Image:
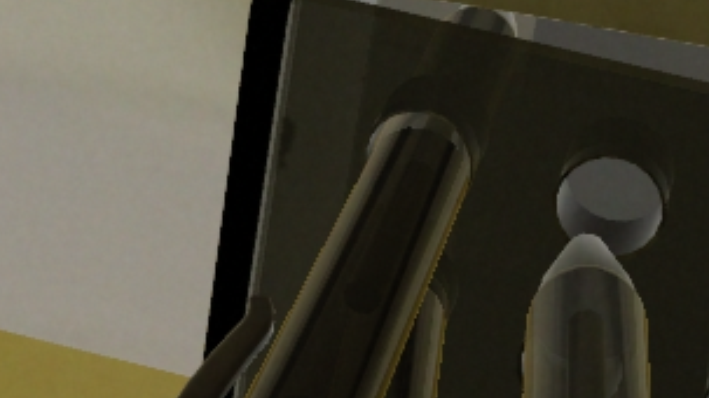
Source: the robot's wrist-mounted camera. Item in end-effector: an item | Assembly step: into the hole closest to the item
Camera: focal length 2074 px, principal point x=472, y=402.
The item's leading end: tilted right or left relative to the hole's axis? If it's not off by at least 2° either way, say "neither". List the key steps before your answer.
Leading end at x=586, y=247
20 mm back along its center line: x=586, y=340
If it were straight, that would be at x=561, y=337
The difference has a component of 25.0 px right
At about 11.66 px/mm, that's 25.0 / 11.66 = 2.1 mm
Its tail end leans asin(2.1 / 20) = 6° that way, so its leading end points left
Final answer: left
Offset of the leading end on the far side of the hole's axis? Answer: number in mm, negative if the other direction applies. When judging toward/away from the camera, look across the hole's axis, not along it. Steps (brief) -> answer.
Leading end at x=586, y=247, hole at x=609, y=208
Gap along the axis ≈ 19.5 mm
Pushed straight in, it lands at x=606, y=174
Its miss has a component of 32.3 px to the near side
Scale that way ≈ 9.07 px/mm
Offset = 32.3 / 9.07 = 3.6 mm
Final answer: -3.6
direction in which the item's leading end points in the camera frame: [0.05, -0.46, 0.89]
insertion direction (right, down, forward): [0.16, -0.45, 0.88]
